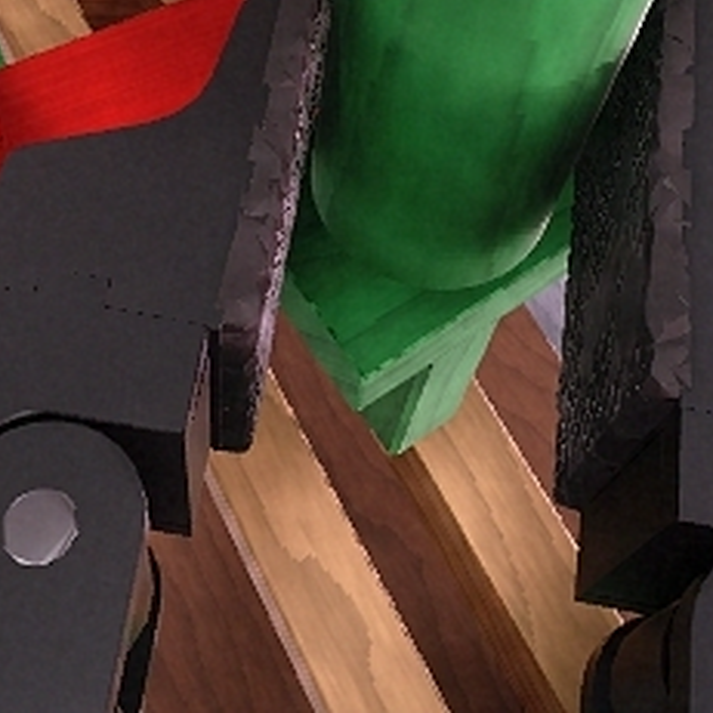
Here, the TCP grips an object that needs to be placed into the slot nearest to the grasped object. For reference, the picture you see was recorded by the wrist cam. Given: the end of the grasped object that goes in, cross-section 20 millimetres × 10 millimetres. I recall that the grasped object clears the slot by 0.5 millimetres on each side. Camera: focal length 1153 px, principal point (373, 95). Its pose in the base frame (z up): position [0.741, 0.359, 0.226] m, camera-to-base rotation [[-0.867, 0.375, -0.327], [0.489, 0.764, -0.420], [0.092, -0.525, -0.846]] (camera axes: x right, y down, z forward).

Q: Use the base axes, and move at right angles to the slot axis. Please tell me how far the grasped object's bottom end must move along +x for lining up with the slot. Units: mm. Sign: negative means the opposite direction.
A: 5.4
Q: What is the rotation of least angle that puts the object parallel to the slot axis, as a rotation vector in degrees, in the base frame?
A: [-3, 3, 0]
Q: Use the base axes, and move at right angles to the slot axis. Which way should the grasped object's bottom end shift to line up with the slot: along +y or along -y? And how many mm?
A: 1.6 mm +y
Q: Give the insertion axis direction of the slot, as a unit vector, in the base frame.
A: [0.00, 0.00, -1.00]
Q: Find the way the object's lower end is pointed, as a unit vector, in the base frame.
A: [0.05, 0.05, -1.00]
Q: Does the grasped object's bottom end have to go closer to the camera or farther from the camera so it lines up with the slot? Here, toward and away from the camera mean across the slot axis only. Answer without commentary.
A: closer
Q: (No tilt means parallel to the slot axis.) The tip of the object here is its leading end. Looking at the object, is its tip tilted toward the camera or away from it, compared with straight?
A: toward
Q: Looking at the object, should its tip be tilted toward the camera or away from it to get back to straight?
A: away
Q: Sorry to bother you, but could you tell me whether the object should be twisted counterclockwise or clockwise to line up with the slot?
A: Clockwise
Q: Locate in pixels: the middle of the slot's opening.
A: (341, 410)
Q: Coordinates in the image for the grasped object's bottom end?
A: (376, 370)
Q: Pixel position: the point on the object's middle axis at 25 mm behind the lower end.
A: (403, 276)
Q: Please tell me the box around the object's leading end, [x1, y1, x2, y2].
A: [296, 287, 457, 460]
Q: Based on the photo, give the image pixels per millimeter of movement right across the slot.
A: 8.2
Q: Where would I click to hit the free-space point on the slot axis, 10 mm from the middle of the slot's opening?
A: (347, 384)
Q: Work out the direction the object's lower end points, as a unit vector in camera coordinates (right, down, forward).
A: [-0.11, 0.58, 0.81]
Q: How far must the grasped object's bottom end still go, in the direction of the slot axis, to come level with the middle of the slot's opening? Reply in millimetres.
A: 3.3 mm
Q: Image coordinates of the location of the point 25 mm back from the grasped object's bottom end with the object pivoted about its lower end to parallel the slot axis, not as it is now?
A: (398, 292)
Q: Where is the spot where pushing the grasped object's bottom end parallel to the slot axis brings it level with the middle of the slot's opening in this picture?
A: (373, 378)
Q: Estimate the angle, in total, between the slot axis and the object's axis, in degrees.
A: 4
